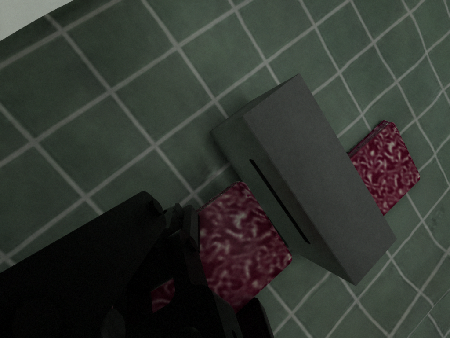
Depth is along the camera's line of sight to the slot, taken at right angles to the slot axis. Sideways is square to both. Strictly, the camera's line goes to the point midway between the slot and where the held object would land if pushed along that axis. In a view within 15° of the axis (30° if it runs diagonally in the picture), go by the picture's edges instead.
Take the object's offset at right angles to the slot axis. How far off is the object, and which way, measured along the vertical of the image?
2.5 mm toward the bottom
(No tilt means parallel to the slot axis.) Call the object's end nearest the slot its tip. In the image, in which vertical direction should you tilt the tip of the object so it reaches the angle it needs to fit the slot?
Up
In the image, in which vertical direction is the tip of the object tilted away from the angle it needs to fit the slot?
Down
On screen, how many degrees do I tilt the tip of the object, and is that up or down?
2.7°, up
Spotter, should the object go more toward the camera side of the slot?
Yes
